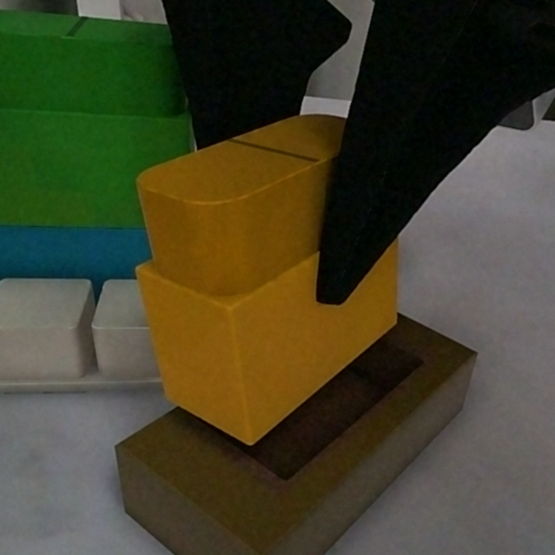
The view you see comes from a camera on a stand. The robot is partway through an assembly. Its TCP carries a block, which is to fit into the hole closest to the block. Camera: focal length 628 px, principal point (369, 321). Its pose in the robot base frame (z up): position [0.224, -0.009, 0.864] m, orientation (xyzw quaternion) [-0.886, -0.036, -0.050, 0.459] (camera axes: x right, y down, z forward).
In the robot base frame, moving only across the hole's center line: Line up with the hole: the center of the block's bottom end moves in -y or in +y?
+y
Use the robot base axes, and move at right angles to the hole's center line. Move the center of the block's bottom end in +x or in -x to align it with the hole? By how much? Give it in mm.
8.7 mm +x
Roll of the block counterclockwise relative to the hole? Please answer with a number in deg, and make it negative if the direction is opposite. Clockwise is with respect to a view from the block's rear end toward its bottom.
1
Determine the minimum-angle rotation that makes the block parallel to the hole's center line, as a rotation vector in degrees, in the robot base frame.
[1, 7, 0]
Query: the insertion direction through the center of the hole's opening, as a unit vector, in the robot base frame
[0.00, 0.00, -1.00]
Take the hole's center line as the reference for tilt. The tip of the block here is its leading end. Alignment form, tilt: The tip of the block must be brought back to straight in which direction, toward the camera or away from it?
The tip must be brought back 2° away from the camera.
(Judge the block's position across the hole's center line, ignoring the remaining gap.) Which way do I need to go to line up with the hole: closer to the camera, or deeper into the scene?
Deeper into the scene.
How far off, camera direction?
1.1 mm too close to the camera.
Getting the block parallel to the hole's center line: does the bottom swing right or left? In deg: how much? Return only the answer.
7 degrees left
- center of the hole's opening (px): (320, 387)
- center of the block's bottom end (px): (291, 357)
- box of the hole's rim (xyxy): [195, 319, 425, 482]
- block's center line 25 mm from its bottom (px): (283, 277)
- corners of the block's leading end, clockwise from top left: (164, 398), (319, 293), (398, 322), (251, 447)
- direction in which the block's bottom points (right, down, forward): [0.01, 0.83, 0.56]
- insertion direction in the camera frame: [-0.12, 0.81, 0.57]
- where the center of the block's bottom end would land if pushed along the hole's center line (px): (289, 387)
